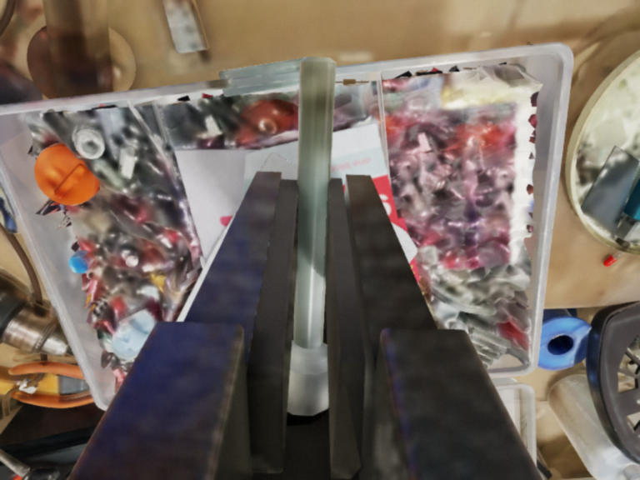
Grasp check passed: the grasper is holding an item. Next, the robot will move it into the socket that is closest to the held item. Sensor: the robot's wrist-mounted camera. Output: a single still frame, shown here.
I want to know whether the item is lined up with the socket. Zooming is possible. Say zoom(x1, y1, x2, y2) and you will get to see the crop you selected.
zoom(130, 140, 450, 460)
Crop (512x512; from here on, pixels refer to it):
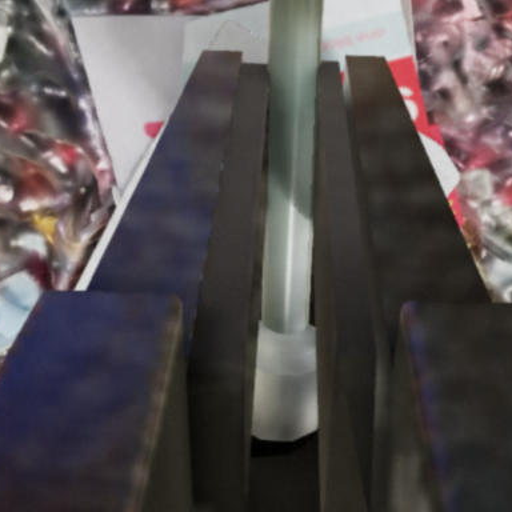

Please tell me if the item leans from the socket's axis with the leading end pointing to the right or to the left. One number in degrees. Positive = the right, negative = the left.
-9.2

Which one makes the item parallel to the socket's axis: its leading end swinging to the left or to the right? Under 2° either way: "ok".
right

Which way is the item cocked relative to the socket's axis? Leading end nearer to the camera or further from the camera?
nearer

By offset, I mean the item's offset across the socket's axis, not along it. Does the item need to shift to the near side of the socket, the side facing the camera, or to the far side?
far

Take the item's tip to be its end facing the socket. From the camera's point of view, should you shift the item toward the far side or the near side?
The far side

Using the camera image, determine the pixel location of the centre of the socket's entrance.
(270, 415)

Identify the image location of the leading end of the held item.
(277, 419)

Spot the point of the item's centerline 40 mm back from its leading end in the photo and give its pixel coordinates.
(299, 78)

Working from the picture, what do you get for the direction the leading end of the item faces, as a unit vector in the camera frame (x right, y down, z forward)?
[-0.07, 0.94, 0.34]

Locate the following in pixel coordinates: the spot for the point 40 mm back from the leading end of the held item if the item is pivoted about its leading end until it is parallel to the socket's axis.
(233, 90)

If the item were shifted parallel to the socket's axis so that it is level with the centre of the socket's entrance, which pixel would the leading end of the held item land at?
(282, 457)
